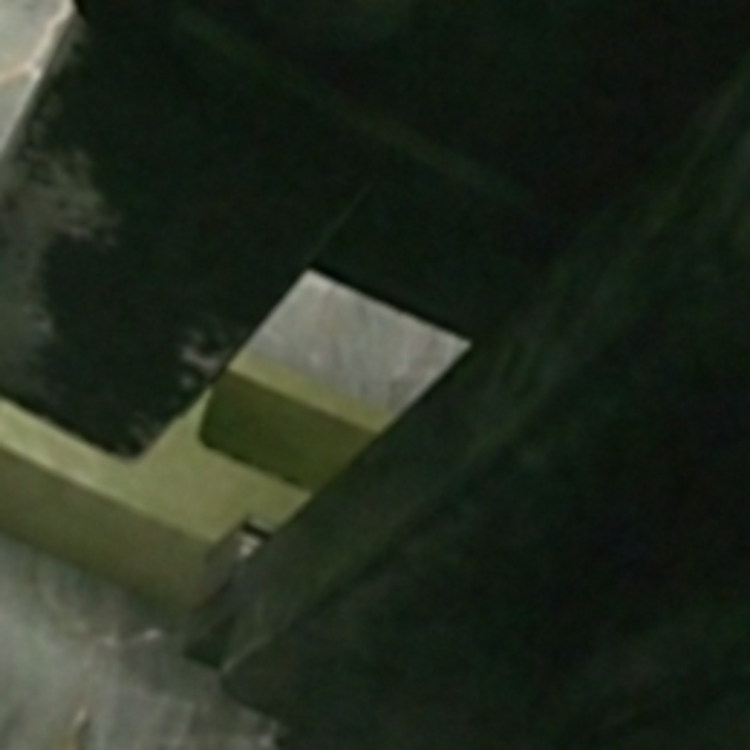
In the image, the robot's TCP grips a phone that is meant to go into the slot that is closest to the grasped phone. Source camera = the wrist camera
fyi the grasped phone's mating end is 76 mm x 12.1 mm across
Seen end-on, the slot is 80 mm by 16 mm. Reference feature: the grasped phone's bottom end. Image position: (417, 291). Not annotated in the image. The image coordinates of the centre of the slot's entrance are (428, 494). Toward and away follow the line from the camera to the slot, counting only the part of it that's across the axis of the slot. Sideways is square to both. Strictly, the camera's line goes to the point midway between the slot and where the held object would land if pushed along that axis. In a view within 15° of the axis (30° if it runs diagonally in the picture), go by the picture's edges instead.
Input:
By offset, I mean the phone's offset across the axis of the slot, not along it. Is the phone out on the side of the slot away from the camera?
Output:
Yes

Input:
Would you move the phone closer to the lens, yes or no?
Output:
Yes

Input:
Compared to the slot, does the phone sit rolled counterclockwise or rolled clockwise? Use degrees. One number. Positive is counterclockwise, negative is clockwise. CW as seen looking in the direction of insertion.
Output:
0

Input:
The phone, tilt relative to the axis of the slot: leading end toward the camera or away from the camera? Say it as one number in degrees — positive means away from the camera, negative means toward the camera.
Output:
7

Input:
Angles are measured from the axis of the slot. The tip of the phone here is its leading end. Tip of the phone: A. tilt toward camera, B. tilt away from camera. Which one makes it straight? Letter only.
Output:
A

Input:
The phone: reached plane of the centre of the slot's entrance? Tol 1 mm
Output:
no

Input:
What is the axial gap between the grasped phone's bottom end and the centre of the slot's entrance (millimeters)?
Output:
21.0

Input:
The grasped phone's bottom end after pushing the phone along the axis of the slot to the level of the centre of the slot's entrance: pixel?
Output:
(365, 344)
